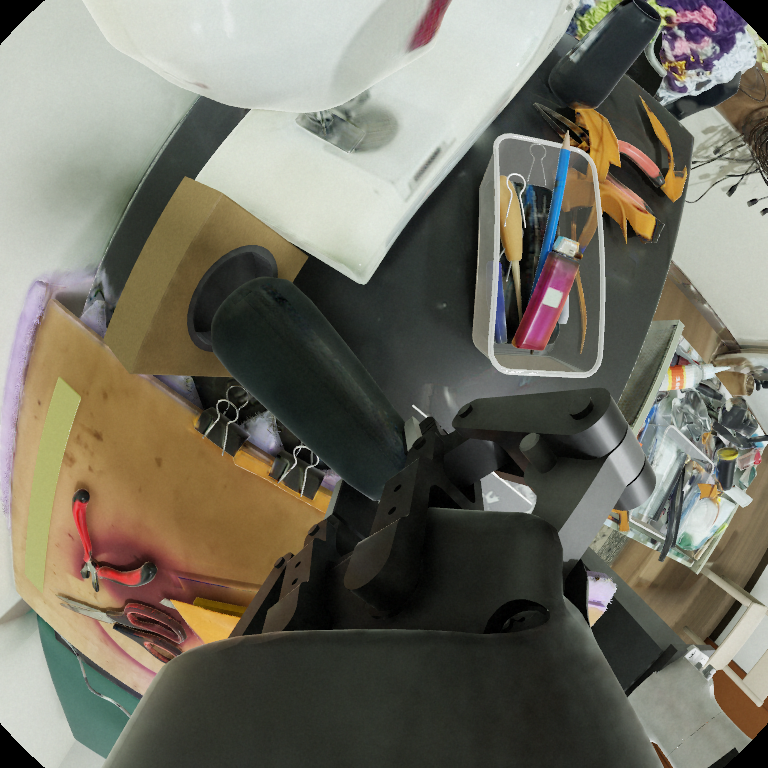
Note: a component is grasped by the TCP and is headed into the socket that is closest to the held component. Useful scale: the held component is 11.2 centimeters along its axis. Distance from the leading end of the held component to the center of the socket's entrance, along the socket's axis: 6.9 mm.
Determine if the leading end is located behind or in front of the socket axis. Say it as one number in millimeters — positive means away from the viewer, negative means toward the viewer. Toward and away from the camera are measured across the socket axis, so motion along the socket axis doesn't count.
-0.1

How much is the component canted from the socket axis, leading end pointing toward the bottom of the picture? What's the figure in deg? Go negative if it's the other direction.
-11

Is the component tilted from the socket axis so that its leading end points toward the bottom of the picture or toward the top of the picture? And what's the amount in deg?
Up, 11 degrees

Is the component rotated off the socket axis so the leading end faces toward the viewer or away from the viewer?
Toward

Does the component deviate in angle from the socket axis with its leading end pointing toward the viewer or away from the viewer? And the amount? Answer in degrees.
Toward, 9 degrees
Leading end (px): [243, 307]
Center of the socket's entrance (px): [235, 300]
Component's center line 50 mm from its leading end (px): [308, 380]
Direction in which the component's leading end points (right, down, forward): [-0.69, -0.72, 0.05]
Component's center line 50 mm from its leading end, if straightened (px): [318, 361]
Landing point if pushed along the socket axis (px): [235, 301]
